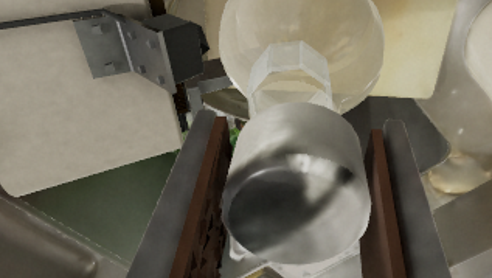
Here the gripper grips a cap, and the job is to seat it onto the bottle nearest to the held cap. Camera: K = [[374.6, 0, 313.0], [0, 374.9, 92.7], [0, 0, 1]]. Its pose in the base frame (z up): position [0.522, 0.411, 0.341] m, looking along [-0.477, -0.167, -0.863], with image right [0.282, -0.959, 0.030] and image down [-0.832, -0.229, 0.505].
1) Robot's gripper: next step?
Move the cap 2.5 mm to the left and 3.4 mm toward the viewer. Then guide it straight on.

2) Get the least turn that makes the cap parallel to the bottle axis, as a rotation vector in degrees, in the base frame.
[1, 0, 0]

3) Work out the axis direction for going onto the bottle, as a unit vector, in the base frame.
[0.00, 0.00, -1.00]

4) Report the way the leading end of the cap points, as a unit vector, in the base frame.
[0.00, -0.02, -1.00]

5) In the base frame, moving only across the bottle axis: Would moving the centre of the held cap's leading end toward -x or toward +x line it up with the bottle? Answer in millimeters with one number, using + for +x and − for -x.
2.7

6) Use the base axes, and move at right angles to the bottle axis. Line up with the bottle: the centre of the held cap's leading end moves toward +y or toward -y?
+y

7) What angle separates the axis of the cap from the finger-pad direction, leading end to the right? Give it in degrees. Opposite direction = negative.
0

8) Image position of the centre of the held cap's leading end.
[298, 155]

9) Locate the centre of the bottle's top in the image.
[290, 103]

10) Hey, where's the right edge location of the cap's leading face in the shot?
[360, 157]

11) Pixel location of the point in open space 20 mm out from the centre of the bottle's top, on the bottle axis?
[288, 149]

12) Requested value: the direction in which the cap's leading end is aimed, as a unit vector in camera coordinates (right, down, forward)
[-0.01, -0.50, 0.87]

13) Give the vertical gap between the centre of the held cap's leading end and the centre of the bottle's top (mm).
18.0

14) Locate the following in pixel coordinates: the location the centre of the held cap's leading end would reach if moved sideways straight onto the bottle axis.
[288, 143]

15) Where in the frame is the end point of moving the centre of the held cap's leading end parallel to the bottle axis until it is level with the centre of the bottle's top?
[298, 113]
